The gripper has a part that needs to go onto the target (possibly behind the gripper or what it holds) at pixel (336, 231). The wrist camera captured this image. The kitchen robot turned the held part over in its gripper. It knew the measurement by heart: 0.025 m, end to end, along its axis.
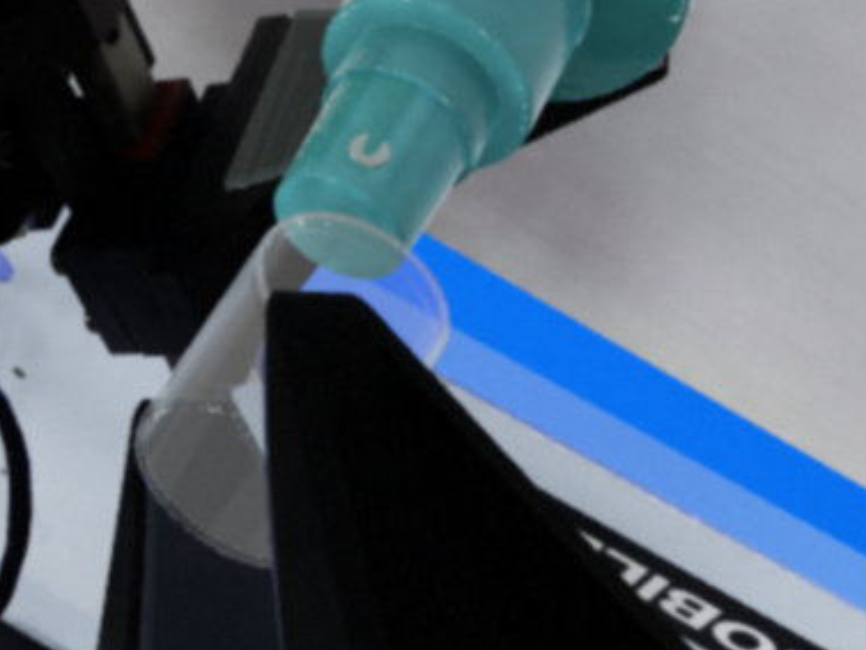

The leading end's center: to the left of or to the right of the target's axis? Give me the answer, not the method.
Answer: right

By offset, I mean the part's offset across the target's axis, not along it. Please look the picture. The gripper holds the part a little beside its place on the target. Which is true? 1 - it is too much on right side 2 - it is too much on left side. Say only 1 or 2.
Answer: 1

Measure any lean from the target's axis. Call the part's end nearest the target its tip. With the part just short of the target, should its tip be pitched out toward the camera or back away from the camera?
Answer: Out toward the camera

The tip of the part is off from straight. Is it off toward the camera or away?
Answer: away

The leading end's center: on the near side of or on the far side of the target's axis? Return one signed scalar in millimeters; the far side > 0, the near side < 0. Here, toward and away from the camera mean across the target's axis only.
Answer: 1.9

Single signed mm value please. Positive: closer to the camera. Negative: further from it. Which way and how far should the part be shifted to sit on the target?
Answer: 1.9

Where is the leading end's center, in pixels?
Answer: (351, 296)

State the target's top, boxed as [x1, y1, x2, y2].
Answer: [271, 177, 404, 282]

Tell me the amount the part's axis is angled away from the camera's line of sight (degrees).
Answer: 49

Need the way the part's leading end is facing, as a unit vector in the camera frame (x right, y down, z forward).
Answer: [0.41, -0.49, 0.77]

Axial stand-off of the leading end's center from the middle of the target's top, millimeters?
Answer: 4.4 mm

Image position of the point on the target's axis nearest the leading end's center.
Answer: (317, 263)

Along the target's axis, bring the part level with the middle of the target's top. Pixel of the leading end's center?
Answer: (369, 263)
